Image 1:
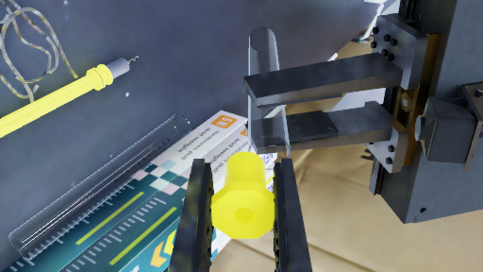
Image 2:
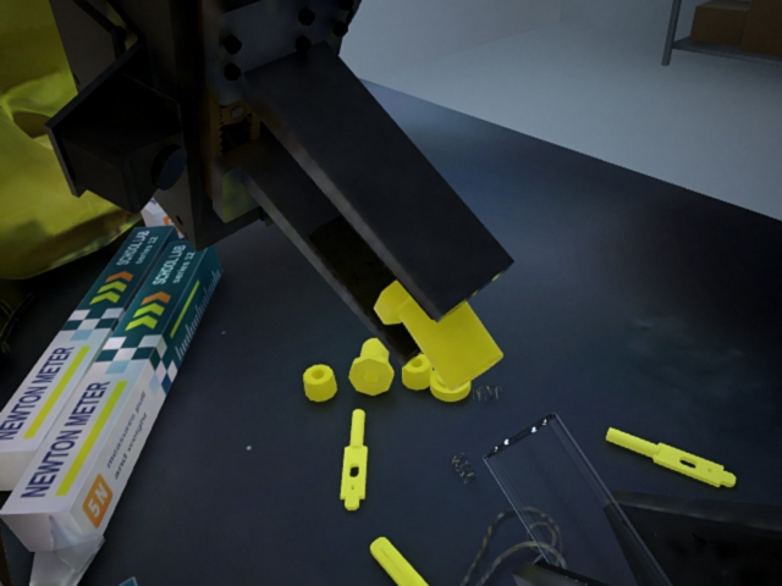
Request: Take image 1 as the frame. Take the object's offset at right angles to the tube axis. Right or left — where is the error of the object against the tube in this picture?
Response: Left
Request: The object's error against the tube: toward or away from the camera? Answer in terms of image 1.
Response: Toward
